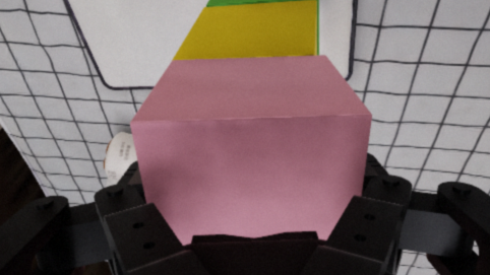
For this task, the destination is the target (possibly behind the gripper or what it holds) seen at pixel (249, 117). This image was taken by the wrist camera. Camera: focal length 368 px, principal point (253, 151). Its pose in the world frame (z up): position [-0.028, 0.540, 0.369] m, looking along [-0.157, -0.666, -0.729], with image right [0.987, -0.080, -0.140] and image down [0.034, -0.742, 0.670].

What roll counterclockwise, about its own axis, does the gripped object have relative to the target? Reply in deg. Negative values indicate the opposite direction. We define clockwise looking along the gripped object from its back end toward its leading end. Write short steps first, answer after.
Across its leading end, its midline runs from (181, 130) to (321, 125)
Matched to the target, that would run from (182, 134) to (321, 120)
So it's rolled about 4° clockwise
Answer: -4
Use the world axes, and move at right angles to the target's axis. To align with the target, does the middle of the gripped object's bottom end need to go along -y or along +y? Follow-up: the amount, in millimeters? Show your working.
Move right ≈ -2.2 mm, along [0.96, -0.27, 0.00]
Move to the far side ≈ 6.4 mm, along [-0.27, -0.96, 0.00]
y: -2.2 × -0.27 + 6.4 × -0.96 = -5.6 mm
Answer: -y, 5.6 mm
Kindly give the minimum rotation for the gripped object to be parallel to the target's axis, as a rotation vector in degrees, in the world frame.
[14, -10, 0]
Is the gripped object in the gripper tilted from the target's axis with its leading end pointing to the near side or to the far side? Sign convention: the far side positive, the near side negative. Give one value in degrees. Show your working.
If it were straight, the gripped object would be seen about 40° from end-on
It's seen about 25° from end-on
Its back end leans 40 - 25 = 15° to the near side, so its leading end points to the far side
Answer: 15
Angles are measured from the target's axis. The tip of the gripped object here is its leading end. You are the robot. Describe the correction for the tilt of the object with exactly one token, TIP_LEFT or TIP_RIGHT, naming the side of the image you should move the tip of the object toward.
TIP_RIGHT
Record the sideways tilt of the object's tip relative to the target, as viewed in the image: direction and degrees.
Left, 6°
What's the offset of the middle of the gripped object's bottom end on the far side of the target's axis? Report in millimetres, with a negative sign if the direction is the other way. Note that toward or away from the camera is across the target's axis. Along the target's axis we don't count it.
-6.4
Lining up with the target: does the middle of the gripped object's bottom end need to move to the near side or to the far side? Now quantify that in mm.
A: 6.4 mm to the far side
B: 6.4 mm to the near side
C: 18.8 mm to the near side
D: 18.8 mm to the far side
A
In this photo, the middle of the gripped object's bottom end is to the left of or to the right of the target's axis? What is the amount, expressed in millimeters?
Right, 2.2 mm
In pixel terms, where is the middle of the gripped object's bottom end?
(251, 127)
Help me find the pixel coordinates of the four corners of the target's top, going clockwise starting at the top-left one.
(169, 59), (315, 53), (316, 165), (200, 164)
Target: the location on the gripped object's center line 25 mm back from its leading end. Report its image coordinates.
(252, 151)
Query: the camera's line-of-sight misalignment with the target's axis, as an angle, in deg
38°
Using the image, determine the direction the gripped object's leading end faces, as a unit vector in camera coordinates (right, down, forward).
[-0.02, -0.47, 0.88]
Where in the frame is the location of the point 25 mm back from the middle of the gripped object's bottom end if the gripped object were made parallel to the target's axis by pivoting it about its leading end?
(243, 162)
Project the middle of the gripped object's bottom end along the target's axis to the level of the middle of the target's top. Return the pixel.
(255, 108)
